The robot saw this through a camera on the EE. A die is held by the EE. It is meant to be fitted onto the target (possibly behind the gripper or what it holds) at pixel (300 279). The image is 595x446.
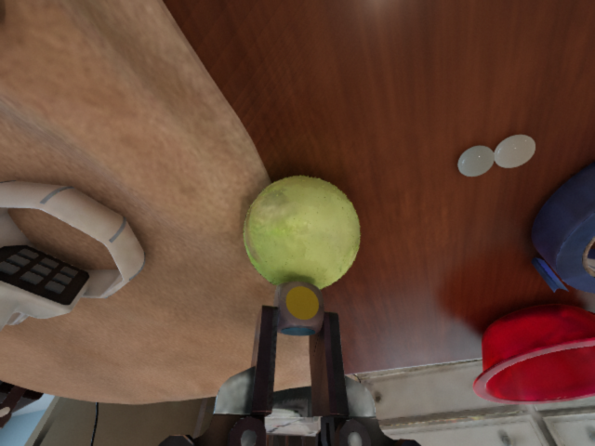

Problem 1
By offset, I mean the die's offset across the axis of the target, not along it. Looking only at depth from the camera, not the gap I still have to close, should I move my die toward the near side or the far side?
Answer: Toward the near side.

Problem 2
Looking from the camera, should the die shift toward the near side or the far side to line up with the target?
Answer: Near side

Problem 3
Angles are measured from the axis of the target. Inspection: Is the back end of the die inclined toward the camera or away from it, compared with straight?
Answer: The back end is inclined 15° away from the camera.

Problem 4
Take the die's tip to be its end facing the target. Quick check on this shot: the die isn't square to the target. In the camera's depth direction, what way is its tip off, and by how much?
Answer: Toward the camera, 15°

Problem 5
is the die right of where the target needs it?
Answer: no
